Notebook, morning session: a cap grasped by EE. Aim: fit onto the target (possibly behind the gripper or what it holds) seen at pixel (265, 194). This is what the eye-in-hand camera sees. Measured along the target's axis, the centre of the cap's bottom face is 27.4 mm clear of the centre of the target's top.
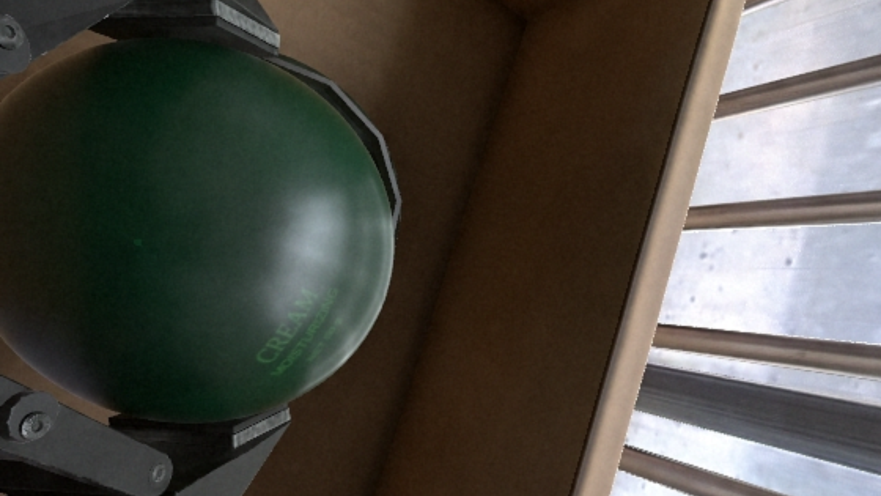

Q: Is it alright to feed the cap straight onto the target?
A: No. Tilt the cap's tail end 24° to the right and 3° toward the top of the picture, pivoting on its leading end. Move the cap 17.8 mm to the right and 11.7 mm toward the top of the picture. Then guide it straight on.
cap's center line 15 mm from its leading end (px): x=172, y=239
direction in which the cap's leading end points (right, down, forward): [-0.23, -0.14, 0.96]
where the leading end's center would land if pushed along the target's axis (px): x=184, y=240
